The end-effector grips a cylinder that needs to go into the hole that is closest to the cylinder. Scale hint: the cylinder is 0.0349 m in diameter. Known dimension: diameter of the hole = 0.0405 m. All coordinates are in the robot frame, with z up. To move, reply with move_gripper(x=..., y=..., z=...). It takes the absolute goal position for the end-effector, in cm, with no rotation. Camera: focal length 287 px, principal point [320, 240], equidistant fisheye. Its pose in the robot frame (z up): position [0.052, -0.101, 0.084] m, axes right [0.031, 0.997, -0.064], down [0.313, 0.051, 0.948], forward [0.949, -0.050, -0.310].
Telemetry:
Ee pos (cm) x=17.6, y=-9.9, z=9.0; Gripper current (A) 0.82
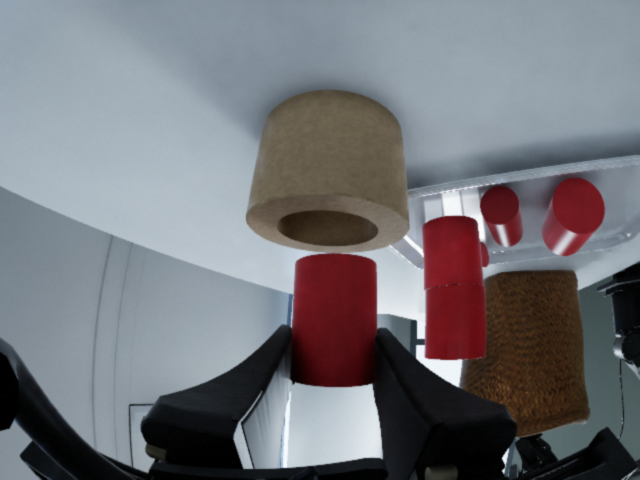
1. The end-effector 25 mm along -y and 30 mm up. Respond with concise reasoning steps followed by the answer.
Now at x=17.6, y=-9.9, z=9.0
Move by x=0.0, y=-2.5, z=3.0
x: 17.6 + 0.0 = 17.6
y: -9.9 - 2.5 = -12.4
z: 9.0 + 3.0 = 12.0
Answer: move_gripper(x=17.6, y=-12.4, z=12.0)
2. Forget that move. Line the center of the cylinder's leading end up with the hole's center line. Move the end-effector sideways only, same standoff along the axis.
move_gripper(x=16.3, y=-10.3, z=9.0)
